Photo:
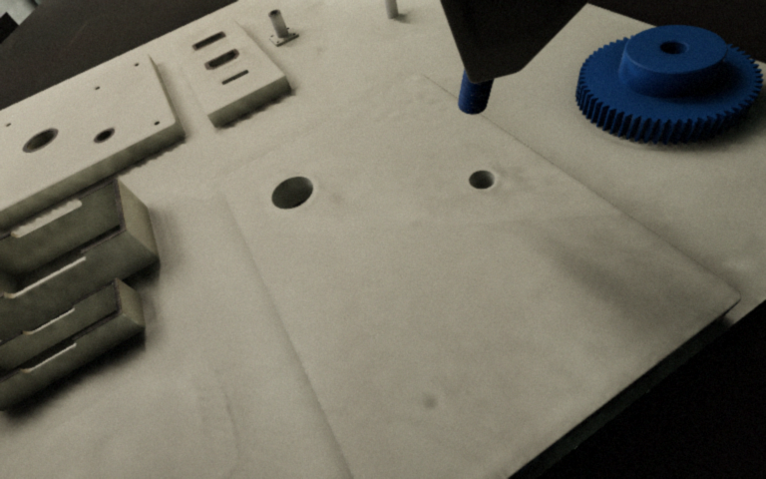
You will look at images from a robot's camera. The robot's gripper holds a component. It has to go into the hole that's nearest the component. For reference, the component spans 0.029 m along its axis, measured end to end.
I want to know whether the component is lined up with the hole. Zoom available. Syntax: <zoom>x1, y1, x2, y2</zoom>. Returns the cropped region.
<zoom>370, 50, 560, 240</zoom>
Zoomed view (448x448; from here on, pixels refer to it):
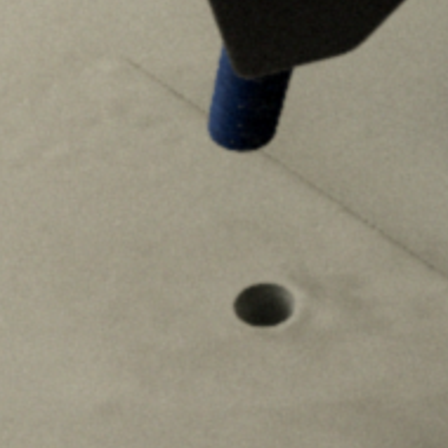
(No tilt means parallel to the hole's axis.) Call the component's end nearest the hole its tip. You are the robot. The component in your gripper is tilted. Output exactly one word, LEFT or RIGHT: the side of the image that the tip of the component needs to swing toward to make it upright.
RIGHT
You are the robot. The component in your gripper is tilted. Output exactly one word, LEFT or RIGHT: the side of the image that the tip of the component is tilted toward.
LEFT
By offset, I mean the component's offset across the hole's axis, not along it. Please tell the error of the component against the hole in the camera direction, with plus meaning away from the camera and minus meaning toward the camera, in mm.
-4.2 mm
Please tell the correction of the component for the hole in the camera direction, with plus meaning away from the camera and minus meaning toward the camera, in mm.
+4.2 mm
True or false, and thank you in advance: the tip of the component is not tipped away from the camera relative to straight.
False
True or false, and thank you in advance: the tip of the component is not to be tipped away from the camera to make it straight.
True
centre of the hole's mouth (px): [265, 304]
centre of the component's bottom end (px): [241, 127]
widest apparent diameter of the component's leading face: 69 px
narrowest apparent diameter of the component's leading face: 48 px
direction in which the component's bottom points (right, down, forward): [0.02, 0.47, 0.88]
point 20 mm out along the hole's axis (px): [263, 199]
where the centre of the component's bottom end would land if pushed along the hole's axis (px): [248, 325]
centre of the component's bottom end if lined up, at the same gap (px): [261, 104]
